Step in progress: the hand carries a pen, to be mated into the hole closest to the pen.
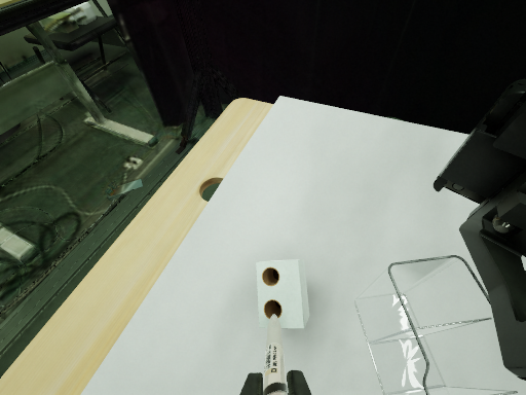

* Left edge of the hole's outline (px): (264, 309)
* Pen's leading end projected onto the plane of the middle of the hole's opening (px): (275, 315)
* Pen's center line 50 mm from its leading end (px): (274, 347)
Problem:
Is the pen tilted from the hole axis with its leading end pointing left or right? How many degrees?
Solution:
Left, 13°
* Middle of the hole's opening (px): (272, 309)
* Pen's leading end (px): (274, 316)
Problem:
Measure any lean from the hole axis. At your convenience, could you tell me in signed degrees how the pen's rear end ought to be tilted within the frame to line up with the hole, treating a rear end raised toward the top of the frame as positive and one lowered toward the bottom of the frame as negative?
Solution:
+7°
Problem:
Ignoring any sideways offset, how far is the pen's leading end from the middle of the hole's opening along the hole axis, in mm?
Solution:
Can't tell exactly at this size: probably 0 to 16 mm. A closer look would settle it.
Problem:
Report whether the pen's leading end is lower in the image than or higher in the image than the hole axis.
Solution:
Lower
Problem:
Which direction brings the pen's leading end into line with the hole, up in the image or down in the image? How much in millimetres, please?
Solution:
Up, 4.3 mm
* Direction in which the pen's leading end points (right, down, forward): [0.04, 0.11, 0.99]
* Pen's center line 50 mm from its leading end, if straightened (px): (256, 335)
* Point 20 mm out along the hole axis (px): (266, 315)
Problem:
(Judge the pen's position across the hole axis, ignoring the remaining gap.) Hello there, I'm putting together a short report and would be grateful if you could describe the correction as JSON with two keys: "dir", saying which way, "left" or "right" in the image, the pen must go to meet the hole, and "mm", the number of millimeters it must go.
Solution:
{"dir": "left", "mm": 1.8}
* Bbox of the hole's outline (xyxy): [264, 300, 281, 319]
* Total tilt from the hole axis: 15°
